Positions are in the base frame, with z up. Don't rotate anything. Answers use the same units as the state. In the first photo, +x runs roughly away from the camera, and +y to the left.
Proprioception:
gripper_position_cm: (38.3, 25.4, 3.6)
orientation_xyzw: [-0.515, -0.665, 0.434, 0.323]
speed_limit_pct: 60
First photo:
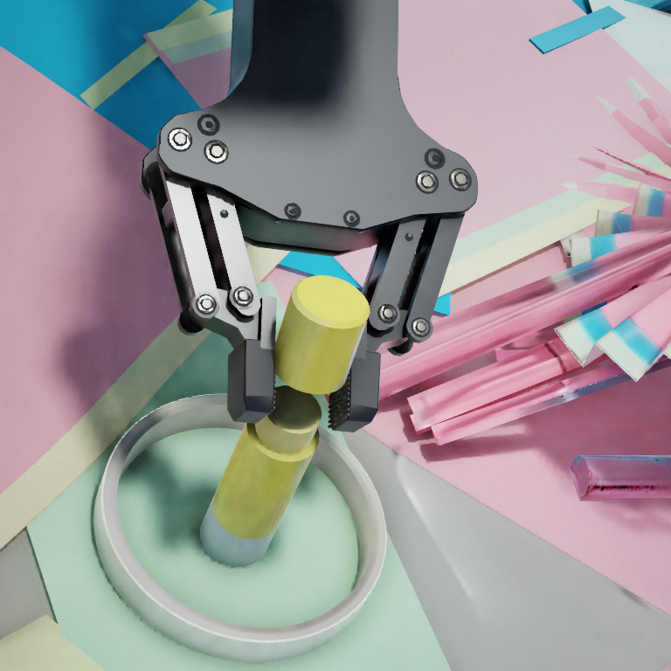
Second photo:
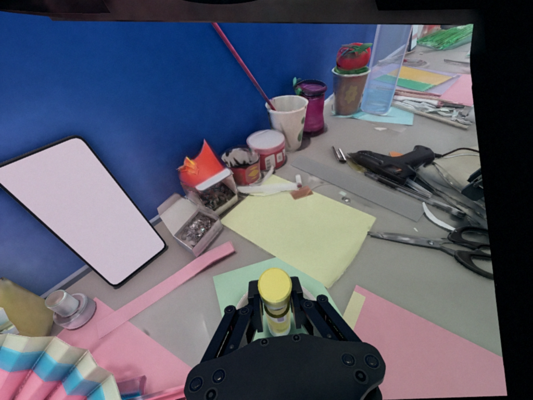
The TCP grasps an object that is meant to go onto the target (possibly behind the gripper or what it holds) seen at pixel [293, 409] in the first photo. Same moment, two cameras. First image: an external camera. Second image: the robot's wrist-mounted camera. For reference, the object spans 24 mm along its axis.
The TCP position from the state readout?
(38.3, 25.4, 3.6)
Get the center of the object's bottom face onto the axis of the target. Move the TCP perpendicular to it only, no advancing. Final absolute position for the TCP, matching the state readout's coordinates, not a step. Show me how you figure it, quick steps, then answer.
Now at (38.3, 25.4, 3.6)
Move by (-0.2, 0.0, 0.0)
x: 38.3 - 0.2 = 38.1
y: 25.4 + 0.0 = 25.4
z: 3.6 + 0.0 = 3.6
Answer: (38.1, 25.4, 3.6)
